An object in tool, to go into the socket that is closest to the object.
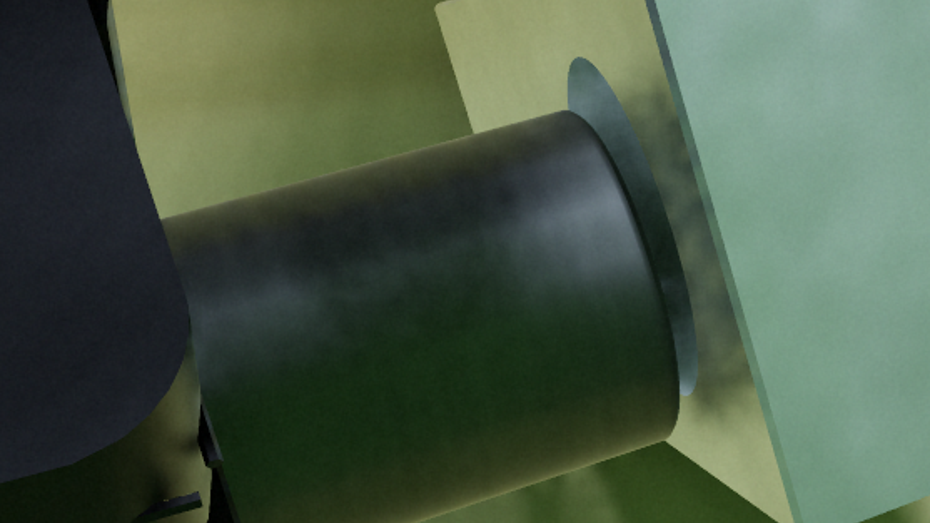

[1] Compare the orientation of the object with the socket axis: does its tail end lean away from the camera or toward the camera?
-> toward
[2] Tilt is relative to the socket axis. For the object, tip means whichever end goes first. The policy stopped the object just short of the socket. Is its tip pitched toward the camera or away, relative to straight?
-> Its tip is pitched away from the camera.
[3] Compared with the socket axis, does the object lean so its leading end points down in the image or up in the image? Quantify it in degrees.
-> 1.5° down
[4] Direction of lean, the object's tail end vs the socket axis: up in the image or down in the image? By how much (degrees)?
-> 1.5° up
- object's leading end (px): [617, 275]
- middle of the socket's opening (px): [629, 228]
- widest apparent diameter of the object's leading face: 344 px
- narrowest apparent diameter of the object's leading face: 77 px
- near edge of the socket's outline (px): [666, 214]
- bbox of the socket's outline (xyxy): [567, 56, 697, 394]
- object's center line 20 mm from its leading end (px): [409, 338]
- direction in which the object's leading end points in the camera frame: [0.91, -0.30, 0.29]
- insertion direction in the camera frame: [0.91, -0.32, 0.26]
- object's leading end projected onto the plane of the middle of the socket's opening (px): [641, 267]
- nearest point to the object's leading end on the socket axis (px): [605, 236]
